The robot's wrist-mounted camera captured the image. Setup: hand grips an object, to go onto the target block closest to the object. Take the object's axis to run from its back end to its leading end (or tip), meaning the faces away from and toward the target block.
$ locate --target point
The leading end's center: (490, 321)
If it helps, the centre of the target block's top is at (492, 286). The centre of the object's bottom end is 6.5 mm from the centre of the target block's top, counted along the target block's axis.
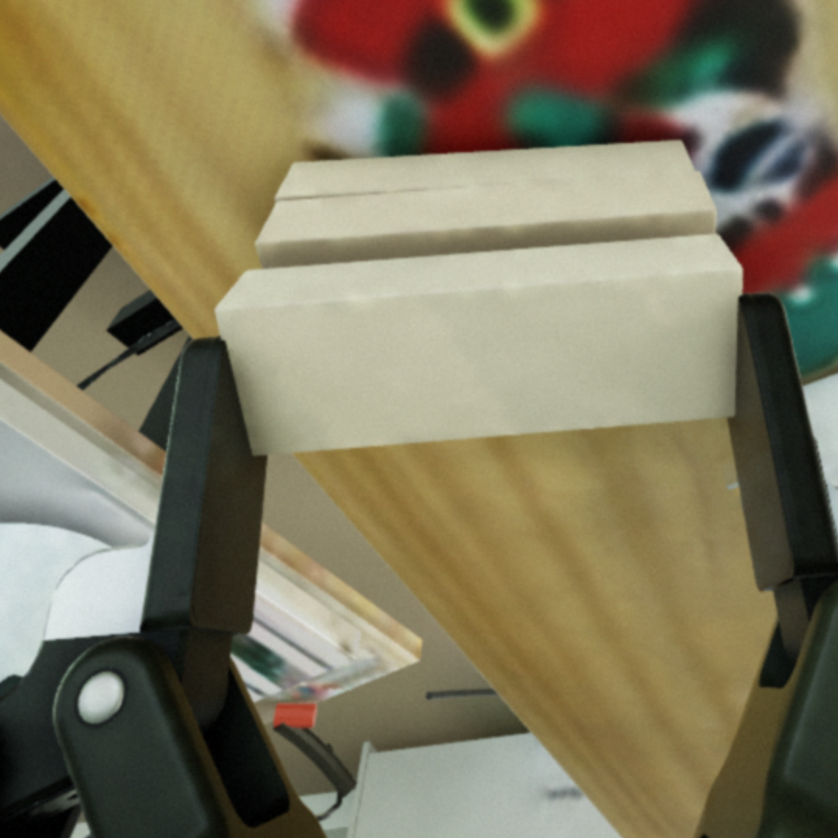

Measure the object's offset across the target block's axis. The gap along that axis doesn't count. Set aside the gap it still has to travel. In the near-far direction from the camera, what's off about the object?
It's too far from the camera.
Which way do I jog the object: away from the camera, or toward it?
toward
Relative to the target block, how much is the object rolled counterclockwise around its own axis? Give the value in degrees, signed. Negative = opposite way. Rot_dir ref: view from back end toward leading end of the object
0
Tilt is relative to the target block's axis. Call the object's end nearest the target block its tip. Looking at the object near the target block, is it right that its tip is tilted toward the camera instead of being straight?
No
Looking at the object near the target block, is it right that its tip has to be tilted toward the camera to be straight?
Yes
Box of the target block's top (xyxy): [250, 206, 720, 358]
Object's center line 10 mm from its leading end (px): (488, 352)
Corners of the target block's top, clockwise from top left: (250, 241), (720, 206), (713, 327), (286, 358)
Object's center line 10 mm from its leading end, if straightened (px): (488, 363)
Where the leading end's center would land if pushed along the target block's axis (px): (491, 297)
